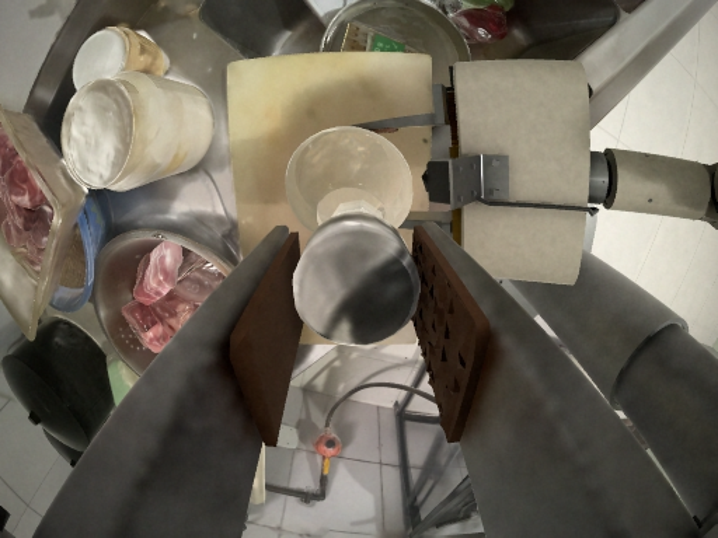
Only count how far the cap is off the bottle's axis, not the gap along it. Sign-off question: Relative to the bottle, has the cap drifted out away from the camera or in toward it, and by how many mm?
In toward the camera, 3.4 mm
